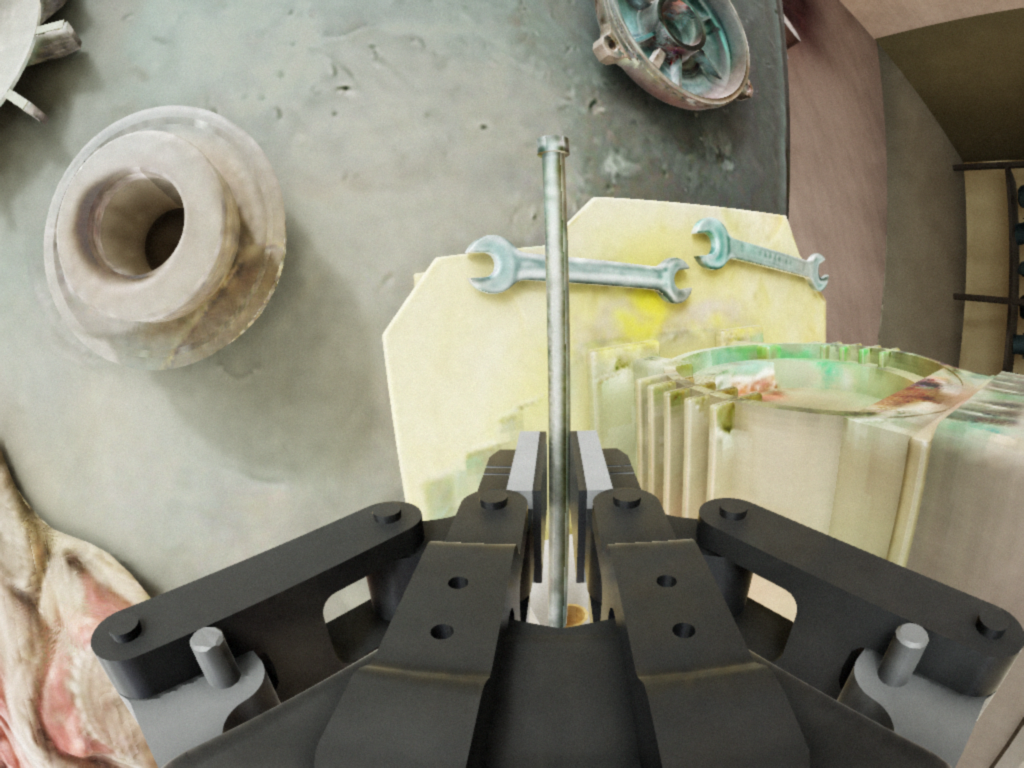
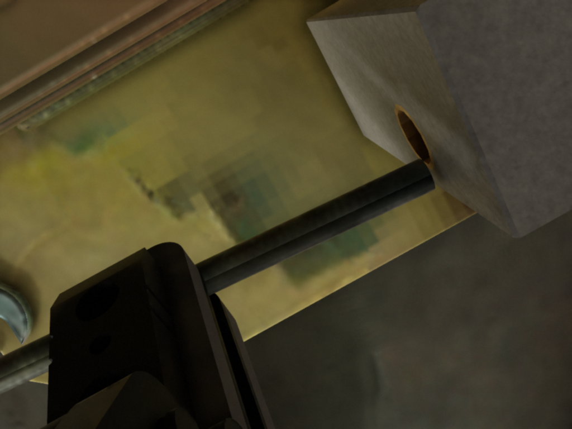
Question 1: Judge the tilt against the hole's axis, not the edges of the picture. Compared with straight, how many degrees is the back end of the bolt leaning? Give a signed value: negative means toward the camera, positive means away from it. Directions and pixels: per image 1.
+2°
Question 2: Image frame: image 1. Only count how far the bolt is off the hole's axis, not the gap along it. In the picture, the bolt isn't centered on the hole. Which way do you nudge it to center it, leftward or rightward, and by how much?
Rightward, 4 mm
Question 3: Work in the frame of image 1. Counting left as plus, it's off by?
4 mm
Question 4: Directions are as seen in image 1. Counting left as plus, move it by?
-4 mm
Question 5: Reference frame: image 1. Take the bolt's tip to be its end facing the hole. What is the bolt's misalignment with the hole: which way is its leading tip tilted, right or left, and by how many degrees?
Left, 3 degrees
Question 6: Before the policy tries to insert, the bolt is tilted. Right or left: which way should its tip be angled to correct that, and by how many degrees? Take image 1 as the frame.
Right, 3 degrees
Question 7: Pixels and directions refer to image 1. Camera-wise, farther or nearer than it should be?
Nearer
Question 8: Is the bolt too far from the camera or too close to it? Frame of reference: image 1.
Too close to the camera, by 6 mm.
